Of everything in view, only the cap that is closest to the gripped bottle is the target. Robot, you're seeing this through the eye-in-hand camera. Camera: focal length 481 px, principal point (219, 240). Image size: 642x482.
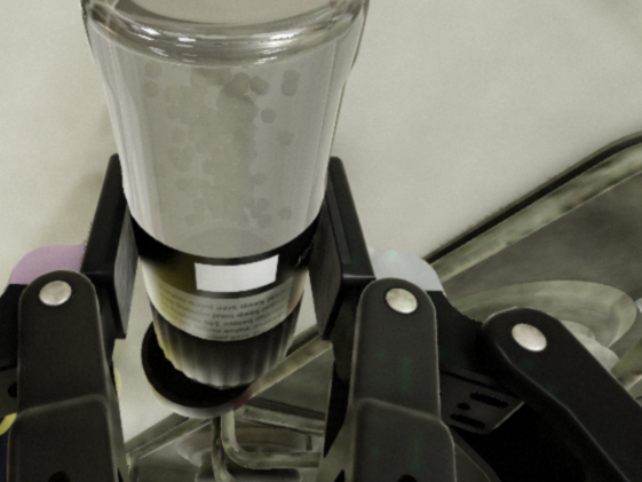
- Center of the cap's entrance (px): (202, 347)
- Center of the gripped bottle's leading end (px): (225, 336)
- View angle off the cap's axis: 27 deg
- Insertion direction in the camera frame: [0.03, 0.63, 0.78]
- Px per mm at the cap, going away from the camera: 2.7
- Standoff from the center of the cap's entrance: 7.8 mm
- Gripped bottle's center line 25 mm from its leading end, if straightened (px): (223, 295)
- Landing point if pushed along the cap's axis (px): (225, 347)
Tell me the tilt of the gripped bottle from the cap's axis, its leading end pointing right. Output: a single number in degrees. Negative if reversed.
-1
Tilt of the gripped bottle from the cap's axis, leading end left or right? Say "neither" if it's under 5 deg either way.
neither
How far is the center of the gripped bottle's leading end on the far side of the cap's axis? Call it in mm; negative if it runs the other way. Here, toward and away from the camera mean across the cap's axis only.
-1.0
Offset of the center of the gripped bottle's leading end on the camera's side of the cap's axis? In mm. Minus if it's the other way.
1.0
